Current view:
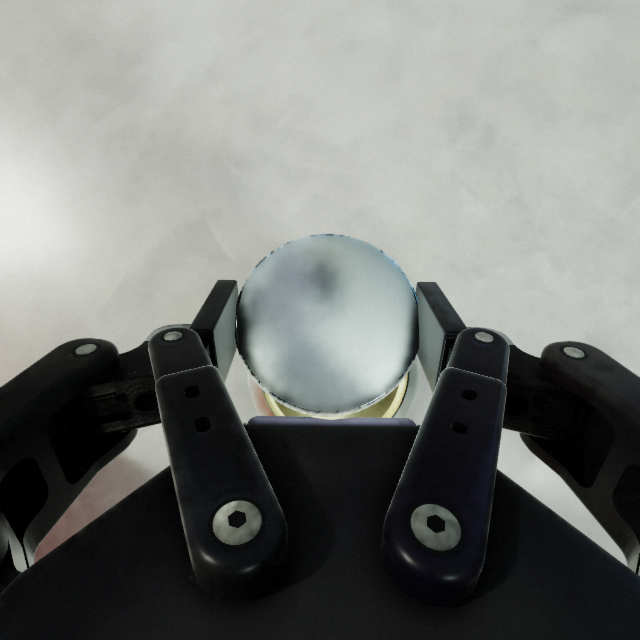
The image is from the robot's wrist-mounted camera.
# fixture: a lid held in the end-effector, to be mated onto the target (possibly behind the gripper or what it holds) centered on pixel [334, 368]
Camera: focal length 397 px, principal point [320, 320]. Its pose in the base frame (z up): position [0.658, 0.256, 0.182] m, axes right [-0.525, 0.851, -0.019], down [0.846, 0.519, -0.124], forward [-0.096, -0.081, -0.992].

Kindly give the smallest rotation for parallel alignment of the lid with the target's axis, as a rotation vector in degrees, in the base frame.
[-3, 7, 0]
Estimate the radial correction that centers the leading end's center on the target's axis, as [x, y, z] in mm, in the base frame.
[11.4, 10.0, 0.0]
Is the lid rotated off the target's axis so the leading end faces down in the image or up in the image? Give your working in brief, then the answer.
Leading end at [327, 327]
10 mm back along its center line: [327, 320]
If it were straight, that would be at [327, 324]
The difference has a component of 3.8 px up in the image
At about 2.9 px/mm, that's 3.8 / 2.9 = 1.3 mm
Its tail end leans asin(1.3 / 10) = 7° that way, so its leading end points down in the image
=> Down
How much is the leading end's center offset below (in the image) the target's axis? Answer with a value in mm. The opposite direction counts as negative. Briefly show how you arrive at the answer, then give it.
Leading end at [327, 327], target at [334, 368]
Gap along the axis ≈ 11.3 mm
Pushed straight on, it lands at [327, 330]
Its miss has a component of 38.1 px up in the image
Scale that way ≈ 2.55 px/mm
Offset = 38.1 / 2.55 = 14.9 mm
=> -14.9
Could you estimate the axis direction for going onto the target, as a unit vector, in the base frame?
[0.00, 0.00, -1.00]
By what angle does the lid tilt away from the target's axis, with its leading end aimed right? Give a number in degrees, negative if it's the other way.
-1
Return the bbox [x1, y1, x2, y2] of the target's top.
[258, 294, 409, 446]
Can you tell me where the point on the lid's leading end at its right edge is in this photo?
[414, 327]
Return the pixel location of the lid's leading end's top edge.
[327, 247]
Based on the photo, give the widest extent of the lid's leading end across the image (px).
174 px
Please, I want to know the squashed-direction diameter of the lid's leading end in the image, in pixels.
168 px
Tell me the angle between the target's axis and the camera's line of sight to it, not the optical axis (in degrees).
1 degree
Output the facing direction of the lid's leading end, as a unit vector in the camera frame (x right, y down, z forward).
[0.00, 0.25, 0.97]
